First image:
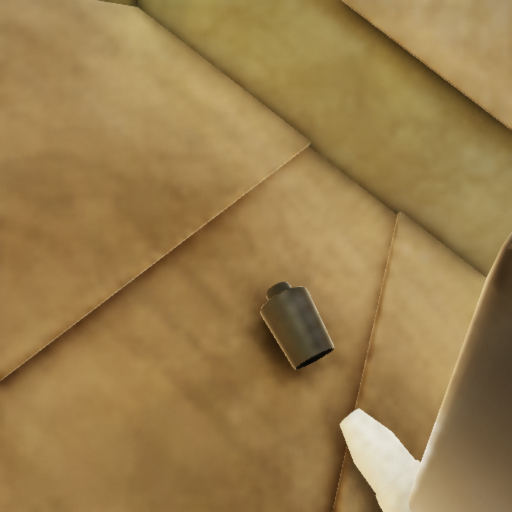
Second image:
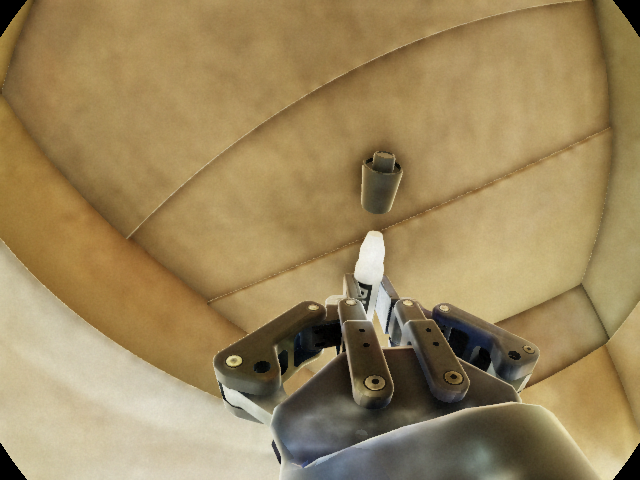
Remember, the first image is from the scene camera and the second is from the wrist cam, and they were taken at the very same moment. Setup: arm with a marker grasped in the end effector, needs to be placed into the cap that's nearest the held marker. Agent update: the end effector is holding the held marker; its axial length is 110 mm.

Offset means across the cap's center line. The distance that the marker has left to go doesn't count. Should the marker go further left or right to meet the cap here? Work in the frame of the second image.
left
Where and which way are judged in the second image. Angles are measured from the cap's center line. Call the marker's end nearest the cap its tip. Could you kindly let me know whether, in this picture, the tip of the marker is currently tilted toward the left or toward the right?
The tip is tilted toward the left.
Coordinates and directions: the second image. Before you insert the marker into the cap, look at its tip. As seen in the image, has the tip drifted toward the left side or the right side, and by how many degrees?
The left side, 3 degrees
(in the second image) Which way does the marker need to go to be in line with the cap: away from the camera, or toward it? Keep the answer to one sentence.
It needs to go toward the camera.
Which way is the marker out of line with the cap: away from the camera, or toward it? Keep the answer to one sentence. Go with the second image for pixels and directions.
It is out of line away from the camera.
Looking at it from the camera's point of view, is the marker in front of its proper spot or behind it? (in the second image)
behind
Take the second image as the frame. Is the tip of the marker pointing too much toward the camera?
No
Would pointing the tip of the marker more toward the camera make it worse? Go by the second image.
No
